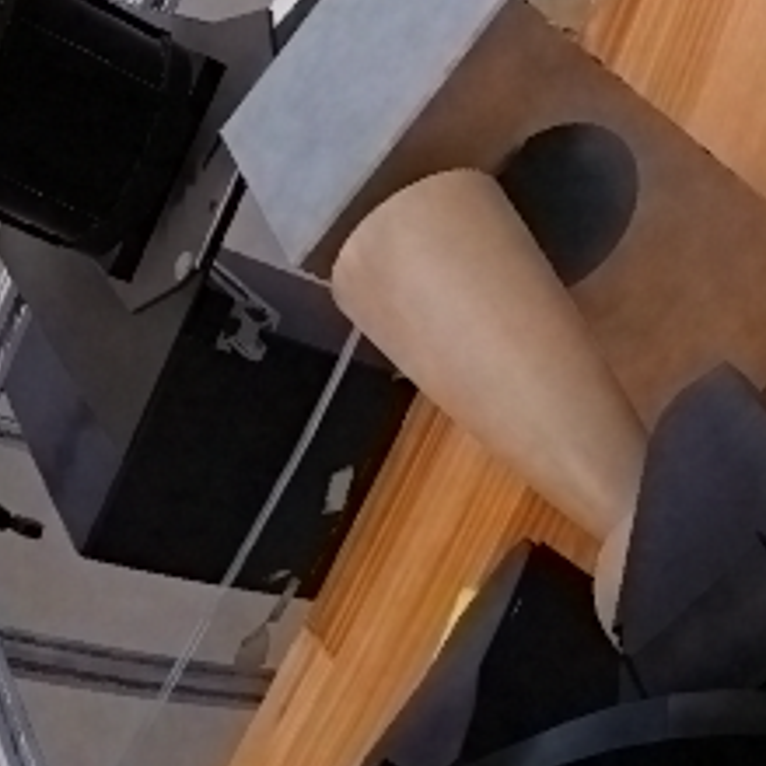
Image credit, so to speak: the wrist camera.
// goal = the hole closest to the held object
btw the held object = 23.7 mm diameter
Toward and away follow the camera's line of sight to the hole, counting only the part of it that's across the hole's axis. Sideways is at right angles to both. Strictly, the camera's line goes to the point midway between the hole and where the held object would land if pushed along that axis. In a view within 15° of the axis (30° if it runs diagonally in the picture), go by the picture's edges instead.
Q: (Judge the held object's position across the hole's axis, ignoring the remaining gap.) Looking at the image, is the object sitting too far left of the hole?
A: Yes
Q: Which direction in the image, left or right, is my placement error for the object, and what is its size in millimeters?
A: Left, 15 mm
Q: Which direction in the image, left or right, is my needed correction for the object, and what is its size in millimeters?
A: Right, 15 mm
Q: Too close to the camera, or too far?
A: Too close.
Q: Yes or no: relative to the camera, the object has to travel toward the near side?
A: No
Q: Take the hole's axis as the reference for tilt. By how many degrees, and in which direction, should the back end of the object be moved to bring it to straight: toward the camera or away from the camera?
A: 17°, toward the camera
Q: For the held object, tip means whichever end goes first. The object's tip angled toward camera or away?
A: toward
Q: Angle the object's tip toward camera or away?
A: away
